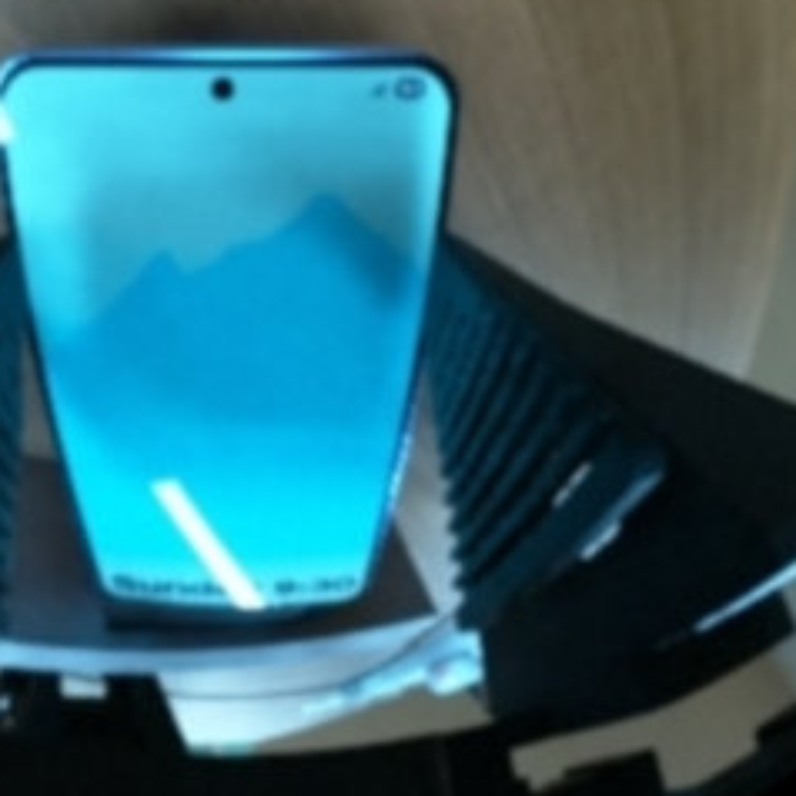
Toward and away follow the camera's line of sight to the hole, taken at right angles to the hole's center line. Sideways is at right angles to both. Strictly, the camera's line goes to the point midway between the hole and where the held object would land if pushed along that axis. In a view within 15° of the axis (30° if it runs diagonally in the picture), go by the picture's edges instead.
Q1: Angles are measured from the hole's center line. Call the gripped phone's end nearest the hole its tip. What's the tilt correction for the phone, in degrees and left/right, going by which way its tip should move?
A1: 21° left
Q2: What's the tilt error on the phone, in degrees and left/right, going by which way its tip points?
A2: 21° right
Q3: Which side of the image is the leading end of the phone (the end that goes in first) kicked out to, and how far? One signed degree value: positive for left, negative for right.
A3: -21°
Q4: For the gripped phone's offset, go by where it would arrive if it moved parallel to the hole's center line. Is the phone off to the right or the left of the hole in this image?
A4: The left
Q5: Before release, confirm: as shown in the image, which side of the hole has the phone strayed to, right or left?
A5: Left
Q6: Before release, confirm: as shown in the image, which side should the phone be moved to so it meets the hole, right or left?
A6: Right
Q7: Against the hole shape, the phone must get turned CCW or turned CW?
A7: CCW
